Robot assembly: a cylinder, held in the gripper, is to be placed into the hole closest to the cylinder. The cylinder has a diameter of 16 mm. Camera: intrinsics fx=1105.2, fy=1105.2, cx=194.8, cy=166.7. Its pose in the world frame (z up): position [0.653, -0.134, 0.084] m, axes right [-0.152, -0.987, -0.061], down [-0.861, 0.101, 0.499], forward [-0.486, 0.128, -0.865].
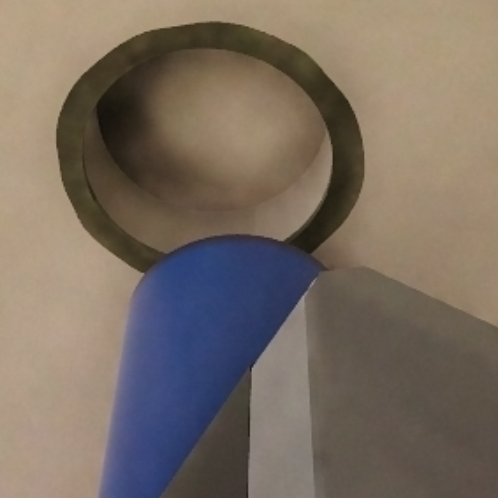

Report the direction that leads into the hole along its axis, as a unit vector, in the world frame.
[0.00, 0.00, -1.00]
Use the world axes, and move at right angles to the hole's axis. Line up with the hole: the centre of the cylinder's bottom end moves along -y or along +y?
+y
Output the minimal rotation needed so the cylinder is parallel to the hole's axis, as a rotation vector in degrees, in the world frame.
[-1, 1, 0]
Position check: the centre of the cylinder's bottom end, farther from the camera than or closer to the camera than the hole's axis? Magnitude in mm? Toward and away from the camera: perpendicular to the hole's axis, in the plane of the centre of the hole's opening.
farther, 9.7 mm
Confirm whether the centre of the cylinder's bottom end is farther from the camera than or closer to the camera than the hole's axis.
farther
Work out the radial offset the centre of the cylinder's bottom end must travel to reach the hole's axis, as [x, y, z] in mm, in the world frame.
[10.1, 1.2, 0.0]
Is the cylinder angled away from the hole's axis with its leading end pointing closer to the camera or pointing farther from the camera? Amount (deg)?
closer, 1 deg
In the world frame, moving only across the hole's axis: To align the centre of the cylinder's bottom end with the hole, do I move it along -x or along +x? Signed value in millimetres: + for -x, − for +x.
-10.1
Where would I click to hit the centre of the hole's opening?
(206, 163)
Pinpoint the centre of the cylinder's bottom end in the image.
(239, 323)
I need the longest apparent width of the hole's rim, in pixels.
252 px
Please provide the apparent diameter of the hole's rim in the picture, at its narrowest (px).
217 px
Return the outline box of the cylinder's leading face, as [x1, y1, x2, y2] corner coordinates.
[128, 230, 352, 407]
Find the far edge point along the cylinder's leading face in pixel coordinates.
(232, 407)
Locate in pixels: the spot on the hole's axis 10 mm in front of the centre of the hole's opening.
(198, 241)
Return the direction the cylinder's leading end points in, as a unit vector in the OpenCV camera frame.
[0.05, -0.51, 0.86]
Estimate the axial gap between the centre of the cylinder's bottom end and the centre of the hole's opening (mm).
5.6 mm
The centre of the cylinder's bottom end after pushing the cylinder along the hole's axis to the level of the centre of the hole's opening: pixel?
(241, 277)
